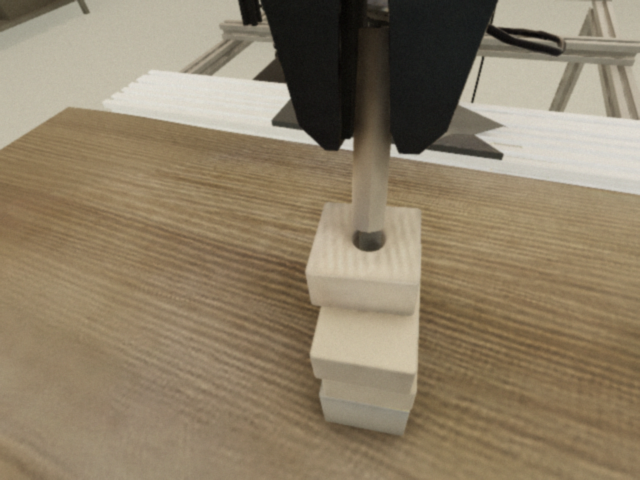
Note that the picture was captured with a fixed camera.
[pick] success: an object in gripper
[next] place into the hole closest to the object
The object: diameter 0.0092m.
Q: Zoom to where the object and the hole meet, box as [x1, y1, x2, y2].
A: [270, 90, 470, 290]
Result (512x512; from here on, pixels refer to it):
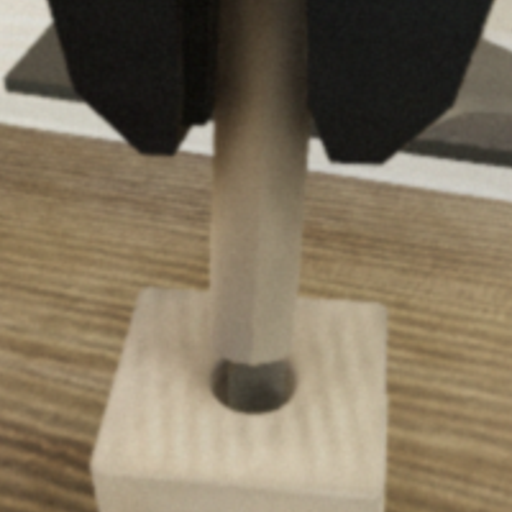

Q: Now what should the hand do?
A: Swing the object's top 18° towards the camera, pivoting on its lower end. Then guide it straight in.
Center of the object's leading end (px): (250, 346)
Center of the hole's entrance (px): (253, 378)
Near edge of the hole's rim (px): (252, 411)
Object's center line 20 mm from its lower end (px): (259, 164)
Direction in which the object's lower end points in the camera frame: [0.02, 0.87, 0.50]
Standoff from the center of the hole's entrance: 0.0054 m
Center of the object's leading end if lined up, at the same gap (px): (253, 345)
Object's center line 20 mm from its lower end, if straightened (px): (253, 195)
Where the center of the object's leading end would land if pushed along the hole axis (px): (250, 379)
